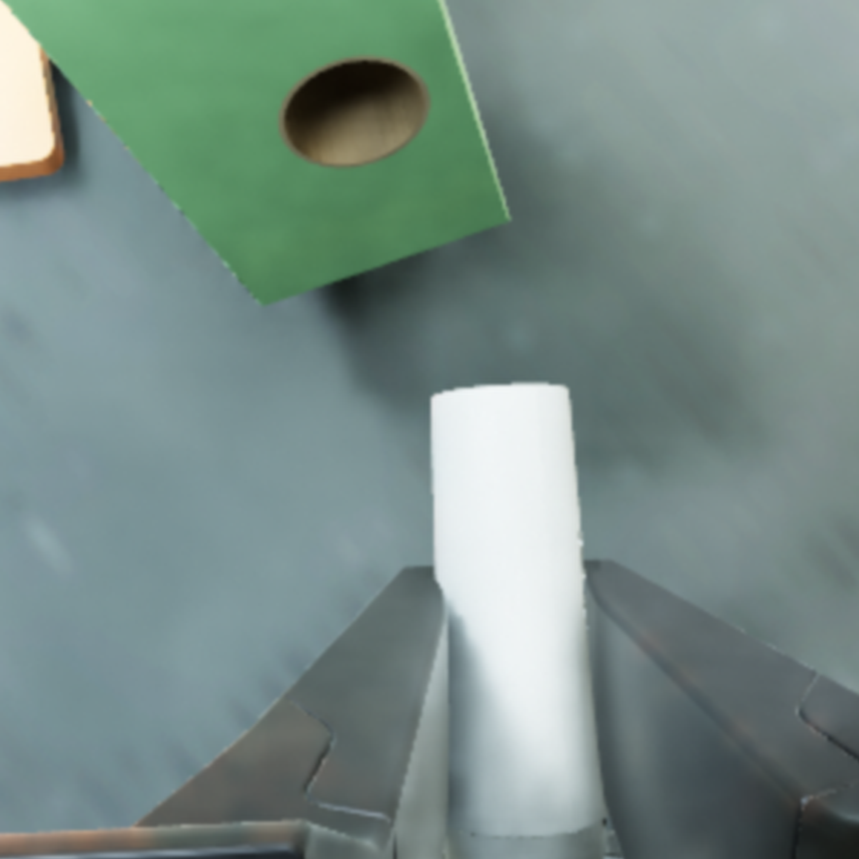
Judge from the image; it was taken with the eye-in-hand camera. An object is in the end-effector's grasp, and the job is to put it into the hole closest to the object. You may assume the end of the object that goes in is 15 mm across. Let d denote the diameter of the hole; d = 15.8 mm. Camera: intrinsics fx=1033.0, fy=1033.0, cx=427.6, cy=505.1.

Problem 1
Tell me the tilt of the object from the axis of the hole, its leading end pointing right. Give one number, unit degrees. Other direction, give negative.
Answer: 11
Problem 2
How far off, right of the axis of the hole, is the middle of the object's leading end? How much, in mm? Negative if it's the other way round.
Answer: 7
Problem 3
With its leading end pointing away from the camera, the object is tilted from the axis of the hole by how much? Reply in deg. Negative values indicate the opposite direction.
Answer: -19
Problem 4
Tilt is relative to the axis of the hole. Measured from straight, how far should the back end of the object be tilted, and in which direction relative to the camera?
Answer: 19°, toward the camera
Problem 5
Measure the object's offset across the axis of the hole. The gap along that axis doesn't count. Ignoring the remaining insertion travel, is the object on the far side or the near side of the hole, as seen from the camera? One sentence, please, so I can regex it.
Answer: It is on the far side.
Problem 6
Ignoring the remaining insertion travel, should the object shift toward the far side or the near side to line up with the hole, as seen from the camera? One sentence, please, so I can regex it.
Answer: It should shift toward the near side.
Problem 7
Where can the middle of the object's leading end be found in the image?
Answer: (499, 392)
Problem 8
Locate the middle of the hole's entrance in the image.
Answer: (354, 115)
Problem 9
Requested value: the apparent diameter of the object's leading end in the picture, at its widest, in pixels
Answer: 138 px
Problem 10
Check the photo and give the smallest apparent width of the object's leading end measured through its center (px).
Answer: 16 px
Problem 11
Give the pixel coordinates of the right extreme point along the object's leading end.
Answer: (568, 388)
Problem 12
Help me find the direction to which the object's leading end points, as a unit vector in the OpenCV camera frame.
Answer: [-0.06, -1.00, 0.01]
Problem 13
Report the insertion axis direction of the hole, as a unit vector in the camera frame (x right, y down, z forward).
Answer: [-0.22, -0.91, 0.34]
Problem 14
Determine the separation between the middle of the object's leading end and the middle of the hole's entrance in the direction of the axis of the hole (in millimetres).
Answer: 36 mm
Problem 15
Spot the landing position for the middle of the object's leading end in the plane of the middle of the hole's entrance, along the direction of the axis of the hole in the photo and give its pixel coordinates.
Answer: (420, 108)
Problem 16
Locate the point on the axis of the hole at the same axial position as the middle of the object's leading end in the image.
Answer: (426, 404)
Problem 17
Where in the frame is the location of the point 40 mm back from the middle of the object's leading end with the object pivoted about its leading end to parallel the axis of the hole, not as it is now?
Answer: (611, 797)
